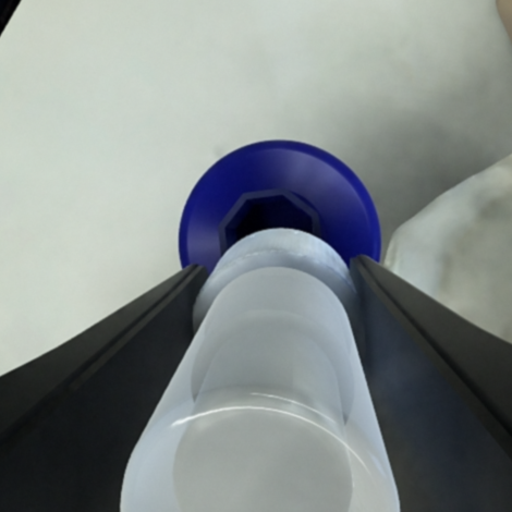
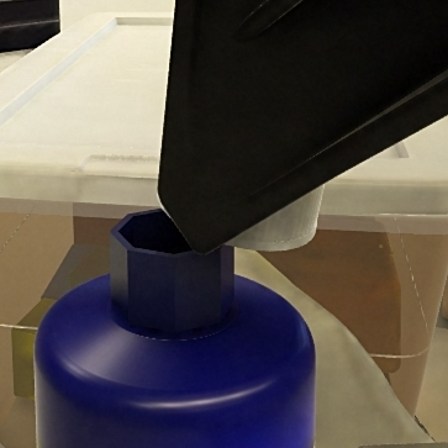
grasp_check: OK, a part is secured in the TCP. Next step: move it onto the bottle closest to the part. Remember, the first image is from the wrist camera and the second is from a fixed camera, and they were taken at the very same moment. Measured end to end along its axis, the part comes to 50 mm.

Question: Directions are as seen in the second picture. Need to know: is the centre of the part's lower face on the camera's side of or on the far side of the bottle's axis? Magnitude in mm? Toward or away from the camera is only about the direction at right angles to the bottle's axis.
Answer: 2.4 mm to the camera's side
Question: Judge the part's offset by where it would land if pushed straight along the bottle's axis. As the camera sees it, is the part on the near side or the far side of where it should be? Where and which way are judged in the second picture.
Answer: the near side
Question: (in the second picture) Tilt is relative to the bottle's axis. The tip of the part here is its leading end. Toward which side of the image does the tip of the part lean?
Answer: Left
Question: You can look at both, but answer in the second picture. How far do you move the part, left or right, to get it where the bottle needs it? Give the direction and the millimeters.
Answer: 11.3 mm left
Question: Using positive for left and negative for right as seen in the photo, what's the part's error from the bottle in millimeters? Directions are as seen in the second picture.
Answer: -11.3 mm
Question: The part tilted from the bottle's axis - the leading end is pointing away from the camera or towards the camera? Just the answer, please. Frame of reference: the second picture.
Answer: Away
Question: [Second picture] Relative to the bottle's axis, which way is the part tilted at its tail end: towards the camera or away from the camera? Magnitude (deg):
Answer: 3° towards
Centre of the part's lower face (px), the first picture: (281, 300)
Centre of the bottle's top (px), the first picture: (269, 240)
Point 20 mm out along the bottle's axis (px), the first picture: (258, 241)
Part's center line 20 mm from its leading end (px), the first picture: (276, 348)
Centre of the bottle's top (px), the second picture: (171, 230)
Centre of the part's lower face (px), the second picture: (235, 210)
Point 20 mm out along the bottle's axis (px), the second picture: (170, 121)
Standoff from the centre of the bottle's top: 5.0 mm
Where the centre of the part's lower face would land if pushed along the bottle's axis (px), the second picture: (235, 237)
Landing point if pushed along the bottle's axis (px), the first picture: (283, 297)
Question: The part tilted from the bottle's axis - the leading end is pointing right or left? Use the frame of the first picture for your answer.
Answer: Left
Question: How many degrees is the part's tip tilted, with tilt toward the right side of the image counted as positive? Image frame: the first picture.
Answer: -2°
